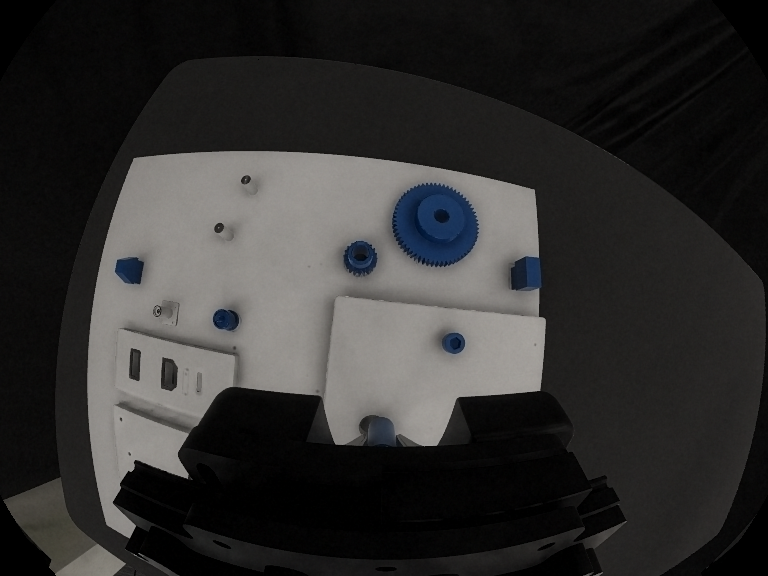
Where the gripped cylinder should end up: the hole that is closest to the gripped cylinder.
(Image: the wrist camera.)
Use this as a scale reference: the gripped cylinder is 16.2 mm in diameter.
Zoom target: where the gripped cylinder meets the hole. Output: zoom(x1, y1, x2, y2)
zoom(320, 370, 420, 470)
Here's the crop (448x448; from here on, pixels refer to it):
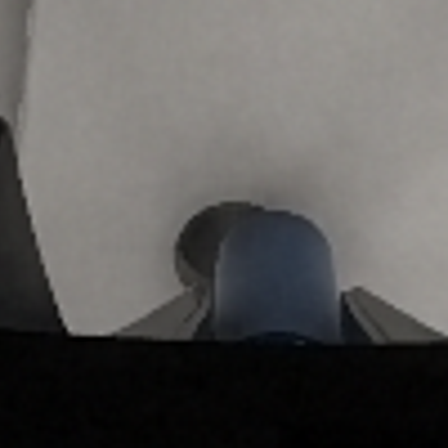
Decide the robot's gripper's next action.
Tilt the gripped cylinder's tail end 3.9° to the right, pivoting on its leading end. Shift the gripped cylinder 6 mm to the left and 1 mm toward the viewer. Then push it straight in.
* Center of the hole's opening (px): (233, 257)
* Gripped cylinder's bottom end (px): (275, 262)
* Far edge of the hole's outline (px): (244, 311)
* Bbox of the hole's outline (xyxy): [174, 202, 293, 311]
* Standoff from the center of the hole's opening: 2 mm
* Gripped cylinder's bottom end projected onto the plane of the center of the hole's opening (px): (274, 258)
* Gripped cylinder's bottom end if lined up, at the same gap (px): (234, 261)
